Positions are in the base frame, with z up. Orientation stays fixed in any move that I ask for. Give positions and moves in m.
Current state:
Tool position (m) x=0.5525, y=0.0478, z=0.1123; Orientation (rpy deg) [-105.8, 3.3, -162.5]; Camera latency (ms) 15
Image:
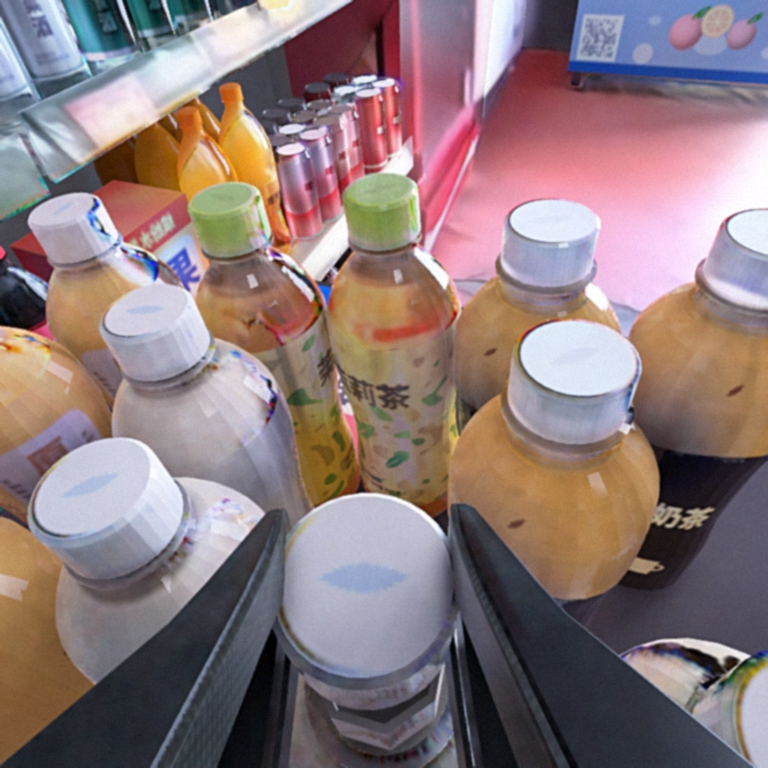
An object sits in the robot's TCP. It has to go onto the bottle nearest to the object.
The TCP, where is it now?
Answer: x=0.5525, y=0.0478, z=0.1123
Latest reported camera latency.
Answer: 15 ms
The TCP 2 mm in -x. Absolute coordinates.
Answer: x=0.5505, y=0.0478, z=0.1123
